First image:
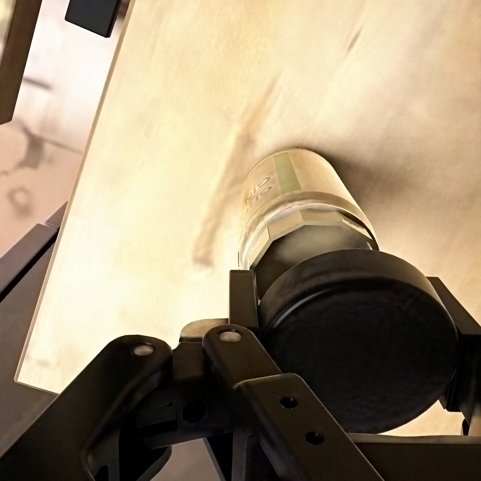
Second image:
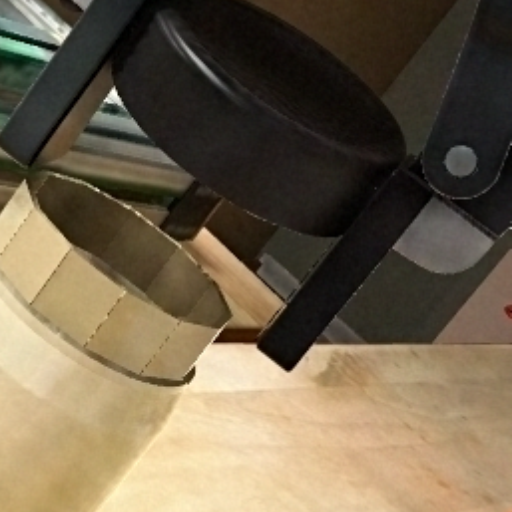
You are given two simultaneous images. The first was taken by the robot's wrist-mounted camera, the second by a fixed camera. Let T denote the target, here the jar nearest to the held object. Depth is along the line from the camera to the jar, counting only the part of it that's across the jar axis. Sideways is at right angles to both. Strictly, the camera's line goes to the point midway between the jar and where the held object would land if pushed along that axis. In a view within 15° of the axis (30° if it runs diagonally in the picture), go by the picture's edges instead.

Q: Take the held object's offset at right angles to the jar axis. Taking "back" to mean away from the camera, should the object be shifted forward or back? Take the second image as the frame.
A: back

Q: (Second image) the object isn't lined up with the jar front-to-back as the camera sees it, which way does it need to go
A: back, away from the camera

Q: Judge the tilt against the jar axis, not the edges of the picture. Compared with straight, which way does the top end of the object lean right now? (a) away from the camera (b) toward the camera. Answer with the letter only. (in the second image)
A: b

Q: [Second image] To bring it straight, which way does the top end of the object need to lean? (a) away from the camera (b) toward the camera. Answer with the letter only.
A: a
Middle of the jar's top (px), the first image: [317, 286]
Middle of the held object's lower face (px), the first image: [345, 328]
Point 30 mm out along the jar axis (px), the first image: [333, 336]
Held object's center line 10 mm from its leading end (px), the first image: [353, 353]
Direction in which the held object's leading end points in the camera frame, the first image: [-0.01, -0.45, 0.89]
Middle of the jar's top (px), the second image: [129, 247]
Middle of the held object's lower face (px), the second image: [234, 143]
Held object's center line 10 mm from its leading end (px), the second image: [269, 96]
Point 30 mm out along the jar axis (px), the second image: [232, 106]
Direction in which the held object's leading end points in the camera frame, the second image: [-0.50, 0.73, 0.47]
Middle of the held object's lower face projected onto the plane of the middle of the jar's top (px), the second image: [146, 261]
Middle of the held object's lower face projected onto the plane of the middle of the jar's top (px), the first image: [330, 288]

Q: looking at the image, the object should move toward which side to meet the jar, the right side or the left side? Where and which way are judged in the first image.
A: the left side

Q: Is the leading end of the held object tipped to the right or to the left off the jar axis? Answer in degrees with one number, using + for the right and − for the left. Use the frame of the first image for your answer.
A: +3
